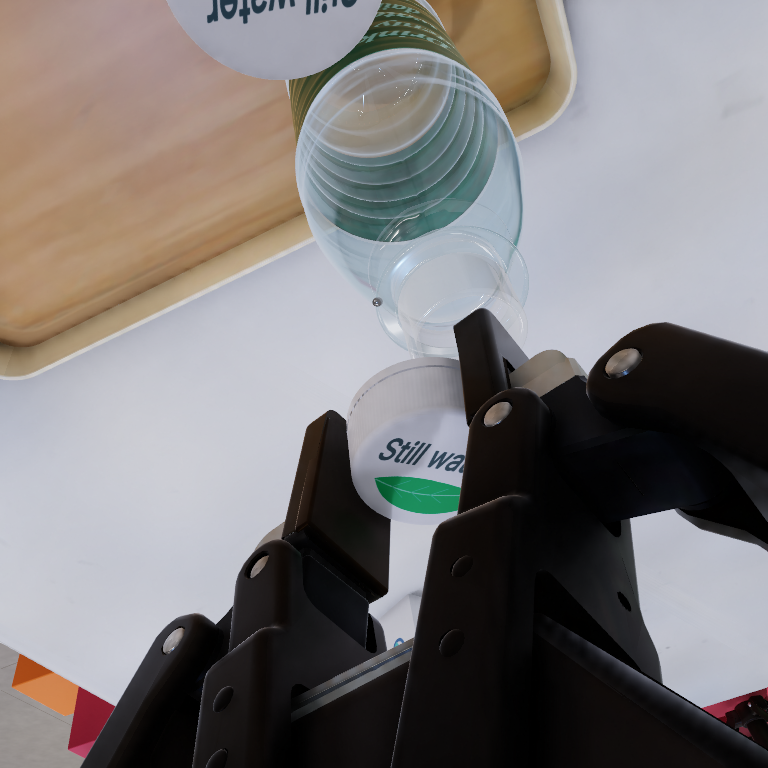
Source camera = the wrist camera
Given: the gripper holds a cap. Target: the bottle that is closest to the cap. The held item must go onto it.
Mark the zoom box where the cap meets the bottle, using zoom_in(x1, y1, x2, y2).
zoom_in(200, 180, 620, 600)
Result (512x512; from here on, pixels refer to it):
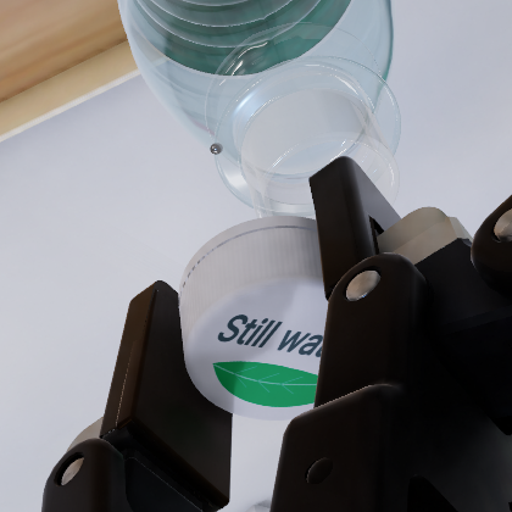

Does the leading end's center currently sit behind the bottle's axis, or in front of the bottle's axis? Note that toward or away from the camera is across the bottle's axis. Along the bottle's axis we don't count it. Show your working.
Leading end at [275, 292], bottle at [328, 196]
Gap along the axis ≈ 9.6 mm
Pushed straight on, it lands at [265, 254]
Its miss has a component of 36.5 px away from the viewer
Scale that way ≈ 4.25 px/mm
Offset = 36.5 / 4.25 = 8.6 mm
Final answer: Behind

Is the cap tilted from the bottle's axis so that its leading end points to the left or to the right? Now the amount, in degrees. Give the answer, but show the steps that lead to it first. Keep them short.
Leading end at [275, 292]
10 mm back along its center line: [282, 333]
If it were straight, that would be at [286, 335]
The difference has a component of 3.6 px to the left
At about 6.2 px/mm, that's 3.6 / 6.2 = 0.6 mm
Its back end leans asin(0.6 / 10) = 3° that way, so its leading end points to the right
Final answer: Right, 3°

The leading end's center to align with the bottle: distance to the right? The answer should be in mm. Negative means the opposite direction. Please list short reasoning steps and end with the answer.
Leading end at [275, 292], bottle at [328, 196]
Gap along the axis ≈ 9.6 mm
Pushed straight on, it lands at [265, 254]
Its miss has a component of 77.6 px to the left
Scale that way ≈ 5.77 px/mm
Offset = 77.6 / 5.77 = 13.4 mm
Final answer: 13.4

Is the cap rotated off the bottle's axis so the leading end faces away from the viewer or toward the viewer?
Away

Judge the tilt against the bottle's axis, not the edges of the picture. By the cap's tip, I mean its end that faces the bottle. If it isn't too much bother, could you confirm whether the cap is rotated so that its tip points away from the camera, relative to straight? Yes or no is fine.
Yes
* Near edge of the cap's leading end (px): [249, 218]
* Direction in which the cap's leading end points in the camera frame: [-0.07, -0.62, 0.78]
